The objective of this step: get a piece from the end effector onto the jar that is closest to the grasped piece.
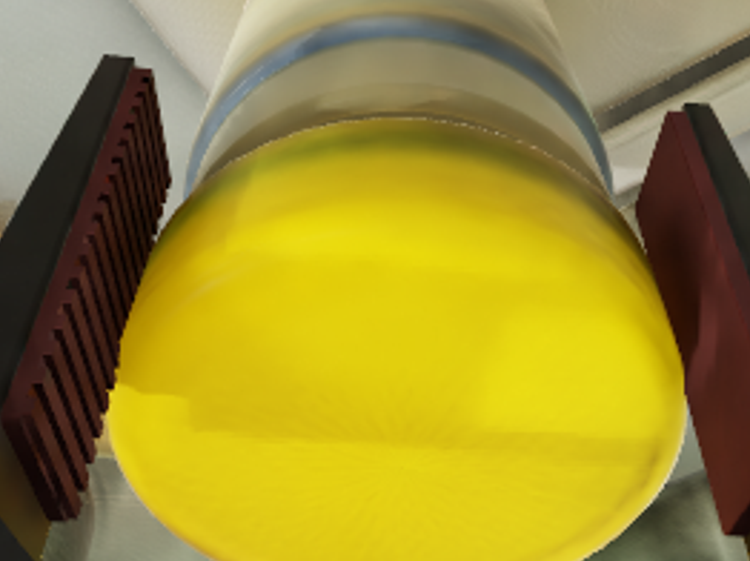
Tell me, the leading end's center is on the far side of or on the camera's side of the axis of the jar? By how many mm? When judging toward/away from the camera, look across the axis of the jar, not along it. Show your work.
Leading end at [403, 349], jar at [405, 314]
Gap along the axis ≈ 9.0 mm
Pushed straight on, it lands at [402, 320]
Its miss has a component of 5.1 px away from the camera
Scale that way ≈ 4.24 px/mm
Offset = 5.1 / 4.24 = 1.2 mm
So: Far side, 1.2 mm
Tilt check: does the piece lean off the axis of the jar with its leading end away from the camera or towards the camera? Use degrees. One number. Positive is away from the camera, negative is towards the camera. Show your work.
If it were straight, the piece would be seen about 39° from end-on
It's seen about 43° from end-on
Its rear end leans 43 - 39 = 4° away from the camera, so its leading end points towards the camera
So: -4
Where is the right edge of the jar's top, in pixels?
[630, 311]
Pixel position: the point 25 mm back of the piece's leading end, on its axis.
[403, 455]
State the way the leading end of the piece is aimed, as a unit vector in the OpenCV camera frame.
[-0.05, -0.71, 0.70]
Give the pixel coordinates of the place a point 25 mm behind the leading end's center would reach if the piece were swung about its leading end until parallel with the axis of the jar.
[405, 447]
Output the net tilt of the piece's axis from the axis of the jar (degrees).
4°
